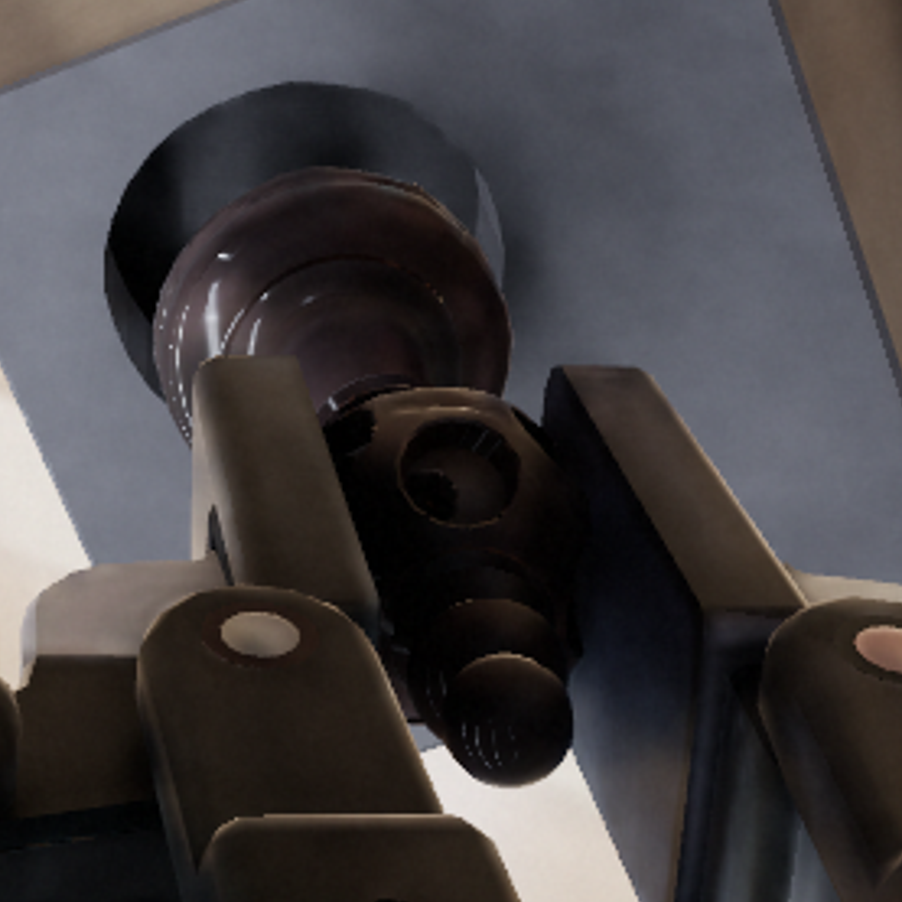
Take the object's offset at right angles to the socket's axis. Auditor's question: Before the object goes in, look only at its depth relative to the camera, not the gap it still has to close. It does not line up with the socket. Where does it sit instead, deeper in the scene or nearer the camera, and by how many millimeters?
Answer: Deeper in the scene, 3.4 mm

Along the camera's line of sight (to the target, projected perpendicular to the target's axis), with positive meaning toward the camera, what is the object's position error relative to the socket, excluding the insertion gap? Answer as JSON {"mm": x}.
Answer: {"mm": -3.4}

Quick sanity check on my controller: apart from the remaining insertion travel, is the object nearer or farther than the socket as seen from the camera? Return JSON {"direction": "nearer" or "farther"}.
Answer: {"direction": "farther"}

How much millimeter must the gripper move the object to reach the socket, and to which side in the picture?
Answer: 0.7 mm to the left

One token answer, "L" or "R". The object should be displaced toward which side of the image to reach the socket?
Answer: L

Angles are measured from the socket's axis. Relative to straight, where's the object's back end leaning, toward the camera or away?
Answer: It's leaning toward the camera.

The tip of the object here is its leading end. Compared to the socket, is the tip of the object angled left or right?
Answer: Left.

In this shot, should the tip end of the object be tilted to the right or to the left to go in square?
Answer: It should be tilted to the right.
